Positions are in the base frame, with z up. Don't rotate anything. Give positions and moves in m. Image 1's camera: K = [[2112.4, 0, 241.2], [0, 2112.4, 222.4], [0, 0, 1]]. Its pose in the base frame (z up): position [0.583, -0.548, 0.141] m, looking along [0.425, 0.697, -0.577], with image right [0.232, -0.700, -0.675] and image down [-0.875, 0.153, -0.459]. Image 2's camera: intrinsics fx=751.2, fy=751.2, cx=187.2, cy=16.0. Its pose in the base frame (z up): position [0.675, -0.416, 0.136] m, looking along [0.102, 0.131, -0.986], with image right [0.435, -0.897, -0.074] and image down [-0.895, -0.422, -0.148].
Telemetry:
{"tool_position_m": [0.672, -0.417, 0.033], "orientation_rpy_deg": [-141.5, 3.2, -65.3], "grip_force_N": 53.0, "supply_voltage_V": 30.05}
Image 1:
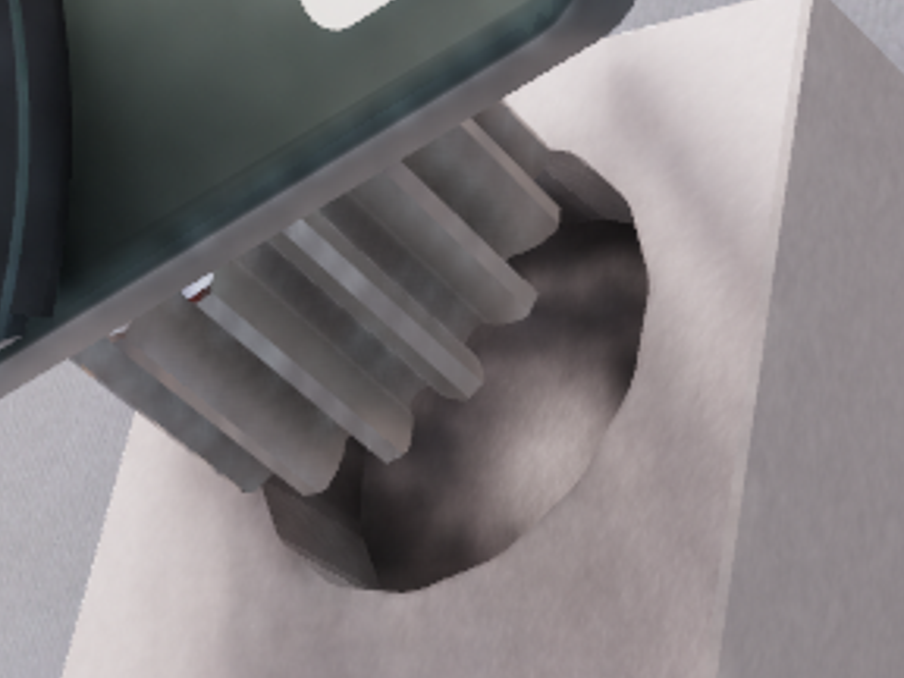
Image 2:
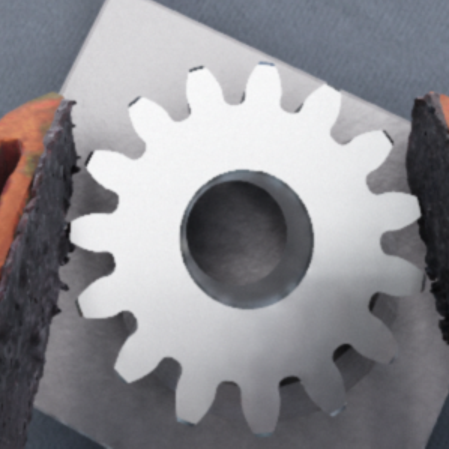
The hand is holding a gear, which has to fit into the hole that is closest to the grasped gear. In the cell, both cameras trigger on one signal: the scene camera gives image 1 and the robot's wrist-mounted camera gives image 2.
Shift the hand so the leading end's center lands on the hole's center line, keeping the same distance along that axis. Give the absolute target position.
[0.667, -0.423, 0.033]
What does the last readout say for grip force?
53.0 N
